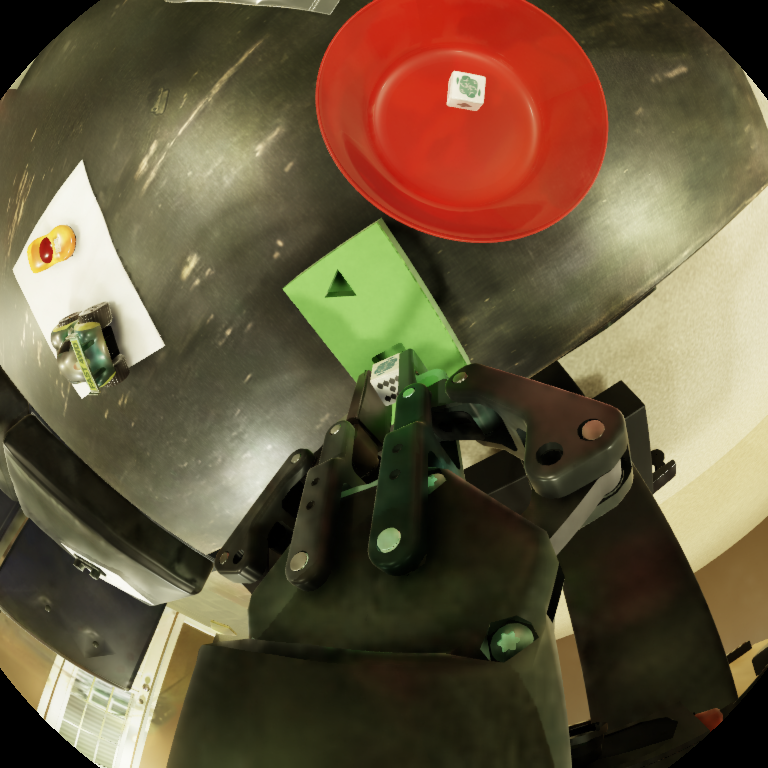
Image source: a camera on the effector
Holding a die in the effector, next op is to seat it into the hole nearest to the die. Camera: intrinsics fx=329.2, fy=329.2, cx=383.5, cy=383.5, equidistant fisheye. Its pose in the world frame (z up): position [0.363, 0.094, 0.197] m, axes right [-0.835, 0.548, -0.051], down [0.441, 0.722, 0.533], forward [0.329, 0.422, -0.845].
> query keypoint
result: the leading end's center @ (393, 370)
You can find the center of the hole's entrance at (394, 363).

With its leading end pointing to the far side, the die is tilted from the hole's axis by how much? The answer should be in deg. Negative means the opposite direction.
-1

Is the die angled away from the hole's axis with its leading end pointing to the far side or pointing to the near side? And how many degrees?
1° to the near side

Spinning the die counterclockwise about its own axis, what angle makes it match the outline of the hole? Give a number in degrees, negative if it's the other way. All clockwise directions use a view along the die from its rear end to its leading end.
6

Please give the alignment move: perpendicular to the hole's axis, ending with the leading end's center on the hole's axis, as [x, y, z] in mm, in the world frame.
[1.3, 2.4, 0.0]

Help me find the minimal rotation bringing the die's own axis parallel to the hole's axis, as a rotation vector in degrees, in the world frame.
[1, 0, 0]

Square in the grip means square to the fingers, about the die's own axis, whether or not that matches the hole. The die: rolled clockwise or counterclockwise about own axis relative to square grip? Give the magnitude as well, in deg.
5° clockwise

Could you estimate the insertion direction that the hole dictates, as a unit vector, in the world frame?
[0.00, 0.00, -1.00]

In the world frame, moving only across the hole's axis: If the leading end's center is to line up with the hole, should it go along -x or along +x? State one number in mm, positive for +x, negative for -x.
1

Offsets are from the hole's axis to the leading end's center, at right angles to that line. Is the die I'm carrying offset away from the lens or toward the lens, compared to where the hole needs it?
It's offset toward the lens.
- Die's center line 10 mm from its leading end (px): (393, 381)
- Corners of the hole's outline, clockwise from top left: (370, 358), (400, 341), (419, 368), (389, 384)
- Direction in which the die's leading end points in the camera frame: [0.05, -0.54, 0.84]
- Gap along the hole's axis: 11 mm
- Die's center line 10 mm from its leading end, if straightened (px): (393, 381)
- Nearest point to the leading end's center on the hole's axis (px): (394, 375)
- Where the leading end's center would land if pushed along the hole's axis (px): (394, 359)
